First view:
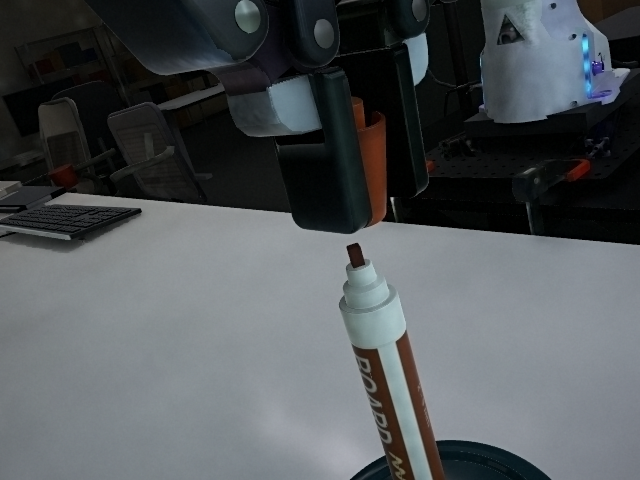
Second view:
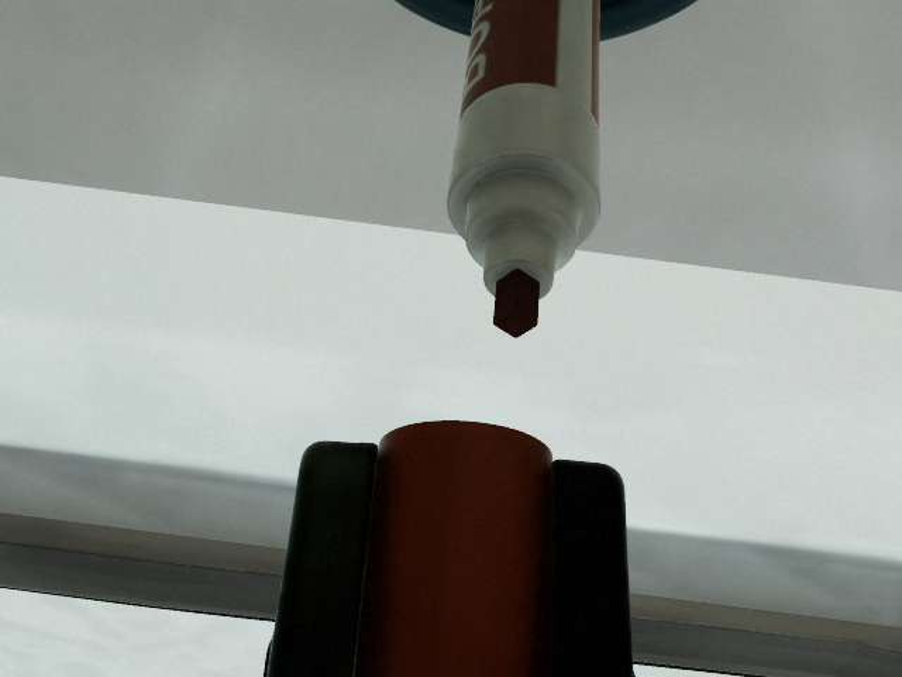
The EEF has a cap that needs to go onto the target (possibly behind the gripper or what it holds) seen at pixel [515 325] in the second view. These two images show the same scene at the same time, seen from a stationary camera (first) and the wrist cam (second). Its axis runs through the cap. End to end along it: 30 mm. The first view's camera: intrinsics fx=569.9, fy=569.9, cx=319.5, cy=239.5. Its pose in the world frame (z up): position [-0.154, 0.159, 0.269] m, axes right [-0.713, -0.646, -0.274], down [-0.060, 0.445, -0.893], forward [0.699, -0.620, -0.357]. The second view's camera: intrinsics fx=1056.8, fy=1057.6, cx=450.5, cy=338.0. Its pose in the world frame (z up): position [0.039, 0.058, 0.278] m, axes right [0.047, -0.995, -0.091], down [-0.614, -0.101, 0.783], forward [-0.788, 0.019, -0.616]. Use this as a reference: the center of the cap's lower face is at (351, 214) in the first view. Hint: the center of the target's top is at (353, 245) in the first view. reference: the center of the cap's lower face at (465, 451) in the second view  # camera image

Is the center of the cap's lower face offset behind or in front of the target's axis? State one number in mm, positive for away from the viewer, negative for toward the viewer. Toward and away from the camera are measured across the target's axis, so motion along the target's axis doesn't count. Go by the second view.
+6.6

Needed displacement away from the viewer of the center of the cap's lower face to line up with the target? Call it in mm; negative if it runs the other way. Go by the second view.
-6.6

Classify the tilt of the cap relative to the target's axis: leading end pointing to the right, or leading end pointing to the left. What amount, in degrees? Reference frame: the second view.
left, 1°

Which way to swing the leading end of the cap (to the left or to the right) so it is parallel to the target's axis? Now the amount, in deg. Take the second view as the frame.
right, 1°

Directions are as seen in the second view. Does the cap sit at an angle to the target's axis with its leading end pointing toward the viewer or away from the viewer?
toward

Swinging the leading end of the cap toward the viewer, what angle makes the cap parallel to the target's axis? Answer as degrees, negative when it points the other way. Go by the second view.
-13
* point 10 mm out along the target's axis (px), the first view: (343, 213)
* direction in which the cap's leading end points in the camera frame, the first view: [0.09, 0.87, 0.48]
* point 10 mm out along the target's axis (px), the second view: (509, 403)
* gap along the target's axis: 11.8 mm
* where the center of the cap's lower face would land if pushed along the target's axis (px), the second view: (474, 360)
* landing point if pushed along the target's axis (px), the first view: (362, 253)

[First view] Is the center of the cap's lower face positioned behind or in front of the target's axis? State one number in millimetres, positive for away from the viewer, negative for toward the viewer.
-7.5

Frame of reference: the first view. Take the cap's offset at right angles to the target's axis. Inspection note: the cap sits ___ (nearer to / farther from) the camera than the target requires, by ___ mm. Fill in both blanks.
Nearer to, 7.5 mm
